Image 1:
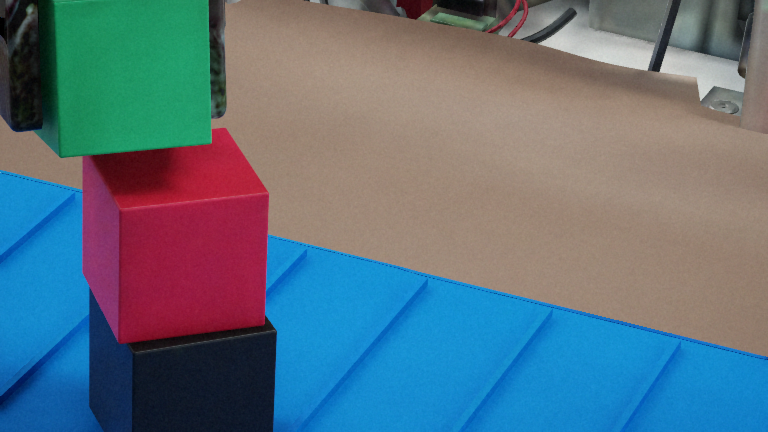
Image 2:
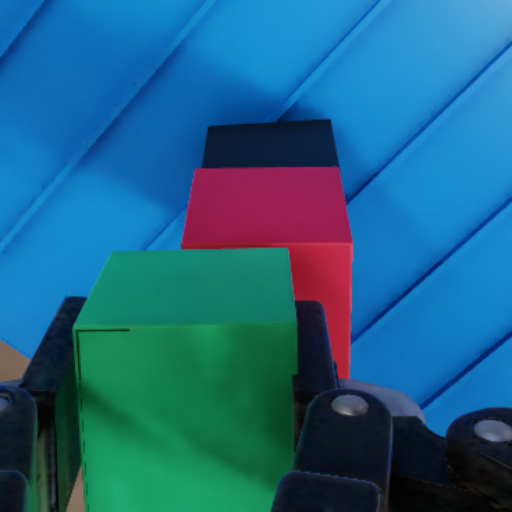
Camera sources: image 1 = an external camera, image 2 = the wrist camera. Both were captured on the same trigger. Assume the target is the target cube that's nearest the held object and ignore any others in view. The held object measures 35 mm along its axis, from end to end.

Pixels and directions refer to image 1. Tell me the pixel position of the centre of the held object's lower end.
(116, 133)
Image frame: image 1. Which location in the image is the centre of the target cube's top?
(174, 166)
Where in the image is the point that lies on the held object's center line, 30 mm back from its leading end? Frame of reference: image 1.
(112, 5)
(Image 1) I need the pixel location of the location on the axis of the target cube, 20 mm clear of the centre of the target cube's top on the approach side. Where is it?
(176, 88)
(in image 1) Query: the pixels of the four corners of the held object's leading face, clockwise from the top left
(24, 123), (170, 110), (212, 144), (59, 158)
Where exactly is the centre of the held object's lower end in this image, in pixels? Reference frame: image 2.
(202, 332)
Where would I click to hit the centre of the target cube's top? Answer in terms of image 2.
(268, 315)
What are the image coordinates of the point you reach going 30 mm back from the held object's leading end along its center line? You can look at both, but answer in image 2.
(190, 411)
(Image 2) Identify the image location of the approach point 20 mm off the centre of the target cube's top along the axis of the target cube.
(268, 379)
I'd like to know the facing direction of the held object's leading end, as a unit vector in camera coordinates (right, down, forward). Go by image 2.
[0.03, -0.17, 0.99]
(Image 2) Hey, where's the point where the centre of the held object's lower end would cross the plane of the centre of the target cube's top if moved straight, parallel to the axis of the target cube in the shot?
(205, 306)
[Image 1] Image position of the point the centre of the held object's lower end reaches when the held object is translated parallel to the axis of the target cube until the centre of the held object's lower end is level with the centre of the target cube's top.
(116, 168)
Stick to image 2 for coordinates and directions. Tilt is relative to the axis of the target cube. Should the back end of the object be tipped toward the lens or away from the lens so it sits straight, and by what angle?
Away from the lens, 12°
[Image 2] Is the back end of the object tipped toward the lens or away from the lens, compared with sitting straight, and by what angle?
Toward the lens, 12°
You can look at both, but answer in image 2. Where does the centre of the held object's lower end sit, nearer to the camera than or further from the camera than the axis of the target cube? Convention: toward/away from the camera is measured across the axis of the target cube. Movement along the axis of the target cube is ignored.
nearer
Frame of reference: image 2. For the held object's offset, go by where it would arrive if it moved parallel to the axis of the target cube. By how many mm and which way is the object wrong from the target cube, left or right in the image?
13.3 mm left
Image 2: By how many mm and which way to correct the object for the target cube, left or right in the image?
13.3 mm right
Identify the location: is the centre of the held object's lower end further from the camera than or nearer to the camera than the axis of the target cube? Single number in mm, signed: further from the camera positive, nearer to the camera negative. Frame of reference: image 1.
-1.2
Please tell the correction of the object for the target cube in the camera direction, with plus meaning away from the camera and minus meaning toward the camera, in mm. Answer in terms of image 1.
+1.2 mm
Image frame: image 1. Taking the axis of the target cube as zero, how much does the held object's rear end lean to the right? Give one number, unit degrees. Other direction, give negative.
-2
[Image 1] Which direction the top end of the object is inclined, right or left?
It is inclined to the left.
